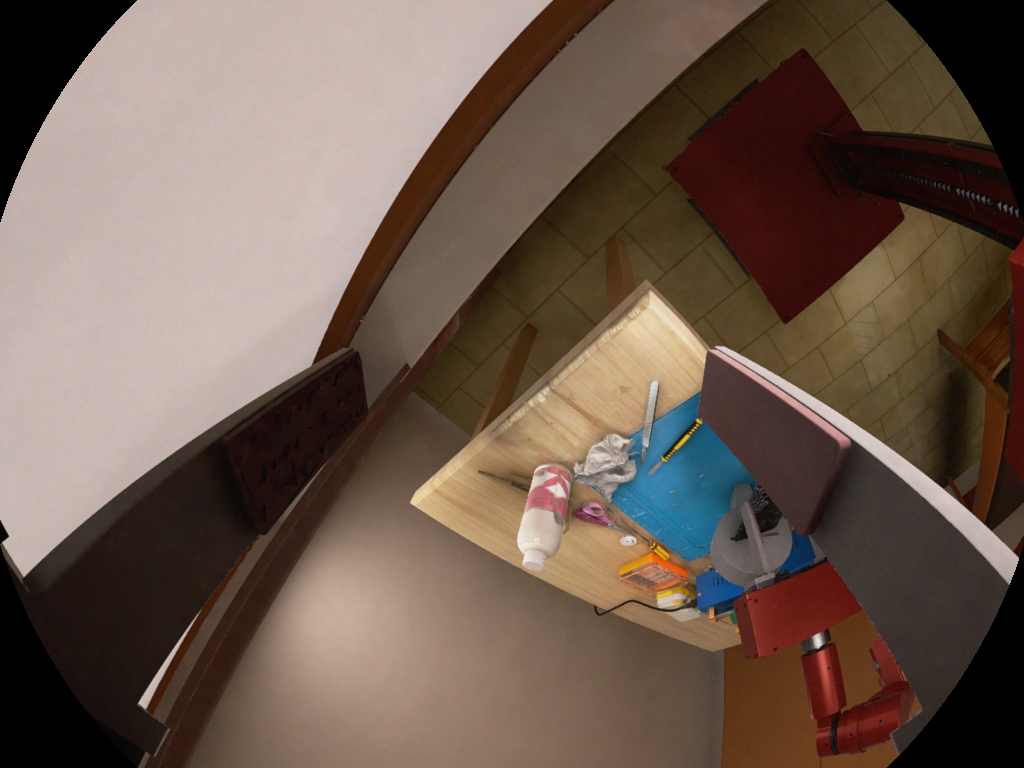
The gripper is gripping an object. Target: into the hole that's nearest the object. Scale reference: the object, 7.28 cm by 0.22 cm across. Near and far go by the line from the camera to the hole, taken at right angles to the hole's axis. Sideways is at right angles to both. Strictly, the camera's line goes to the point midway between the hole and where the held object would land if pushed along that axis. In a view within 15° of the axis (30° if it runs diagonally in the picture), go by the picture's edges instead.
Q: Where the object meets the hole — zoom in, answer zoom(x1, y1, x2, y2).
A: zoom(690, 470, 790, 570)
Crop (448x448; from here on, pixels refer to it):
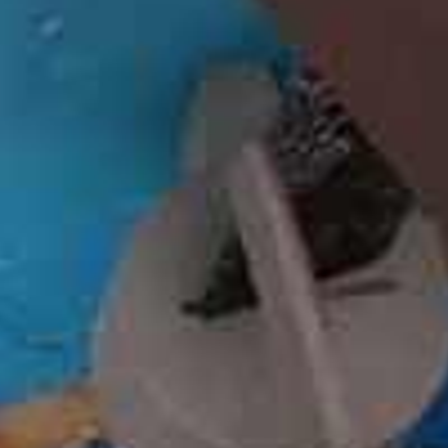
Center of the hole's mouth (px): (291, 297)
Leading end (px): (290, 290)
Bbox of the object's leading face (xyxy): [200, 258, 376, 322]
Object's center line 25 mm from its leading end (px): (312, 246)
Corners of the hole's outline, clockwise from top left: (179, 302), (395, 278), (398, 291), (182, 315)
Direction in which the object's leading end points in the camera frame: [0.21, 0.82, 0.54]
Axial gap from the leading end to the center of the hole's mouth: 1 mm
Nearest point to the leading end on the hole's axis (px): (292, 295)
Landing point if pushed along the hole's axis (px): (289, 292)

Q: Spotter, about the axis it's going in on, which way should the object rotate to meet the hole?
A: Clockwise

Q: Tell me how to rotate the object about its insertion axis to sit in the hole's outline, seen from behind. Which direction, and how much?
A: Clockwise, 13 degrees

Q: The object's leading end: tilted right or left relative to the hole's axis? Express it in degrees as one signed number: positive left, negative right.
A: 1

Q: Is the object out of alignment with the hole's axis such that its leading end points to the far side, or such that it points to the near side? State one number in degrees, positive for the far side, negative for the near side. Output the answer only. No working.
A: 1
